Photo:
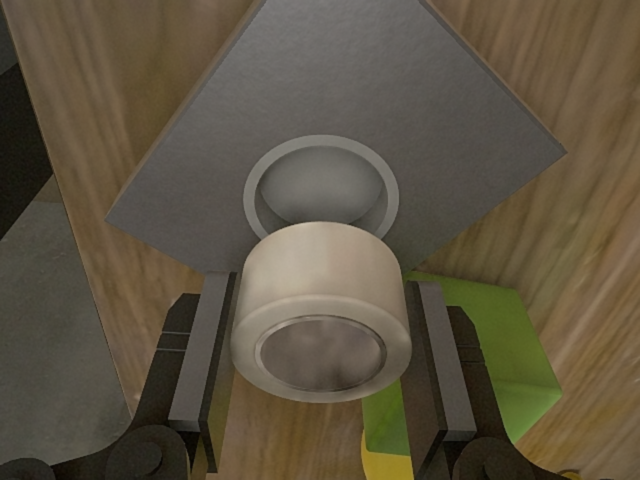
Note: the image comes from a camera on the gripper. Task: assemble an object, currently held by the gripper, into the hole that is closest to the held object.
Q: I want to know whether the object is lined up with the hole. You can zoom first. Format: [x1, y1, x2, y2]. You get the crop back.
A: [160, 60, 470, 370]
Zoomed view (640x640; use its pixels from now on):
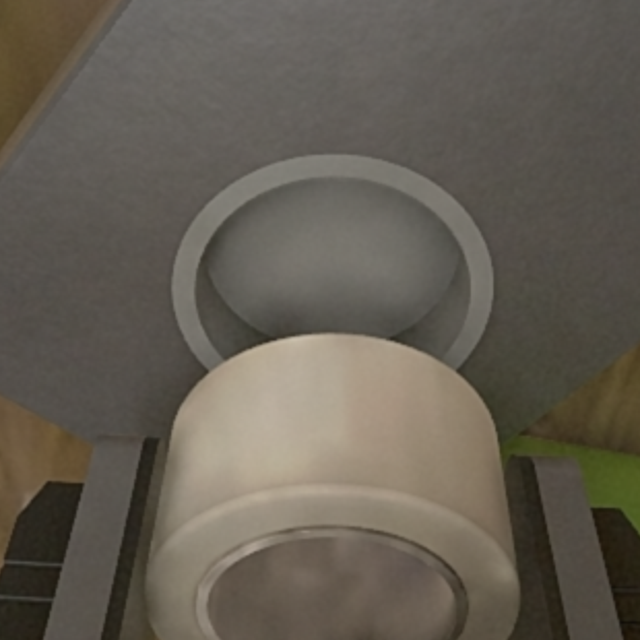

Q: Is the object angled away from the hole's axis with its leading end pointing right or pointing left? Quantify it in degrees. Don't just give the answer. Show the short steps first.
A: Leading end at [334, 454]
20 mm back along its center line: [331, 591]
If it were straight, that would be at [336, 586]
The difference has a component of 4.3 px left
At about 9.33 px/mm, that's 4.3 / 9.33 = 0.5 mm
Its rear end leans asin(0.5 / 20) = 1° that way, so its leading end points right
Final answer: right, 1°

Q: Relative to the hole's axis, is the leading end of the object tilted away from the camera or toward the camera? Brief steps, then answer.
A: Leading end at [334, 454]
20 mm back along its center line: [331, 591]
If it were straight, that would be at [336, 586]
The difference has a component of 5.2 px away from the camera
At about 5.87 px/mm, that's 5.2 / 5.87 = 0.9 mm
Its rear end leans asin(0.9 / 20) = 3° that way, so its leading end points toward the camera
Final answer: toward

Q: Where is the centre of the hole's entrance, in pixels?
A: [332, 299]

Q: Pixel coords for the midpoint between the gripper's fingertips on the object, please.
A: [332, 532]

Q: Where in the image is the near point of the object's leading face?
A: [331, 330]

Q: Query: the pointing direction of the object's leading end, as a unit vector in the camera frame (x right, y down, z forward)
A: [0.01, -0.67, 0.74]

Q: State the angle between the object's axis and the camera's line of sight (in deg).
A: 47°

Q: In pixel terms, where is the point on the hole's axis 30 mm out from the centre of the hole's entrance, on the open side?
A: [335, 439]

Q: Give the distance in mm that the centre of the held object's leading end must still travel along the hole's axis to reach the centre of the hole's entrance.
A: 33.4 mm

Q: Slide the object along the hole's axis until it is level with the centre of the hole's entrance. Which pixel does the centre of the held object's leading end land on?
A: [331, 296]

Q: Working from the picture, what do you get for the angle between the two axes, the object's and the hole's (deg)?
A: 3°

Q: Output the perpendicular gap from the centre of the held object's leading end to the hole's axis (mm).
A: 0.7 mm
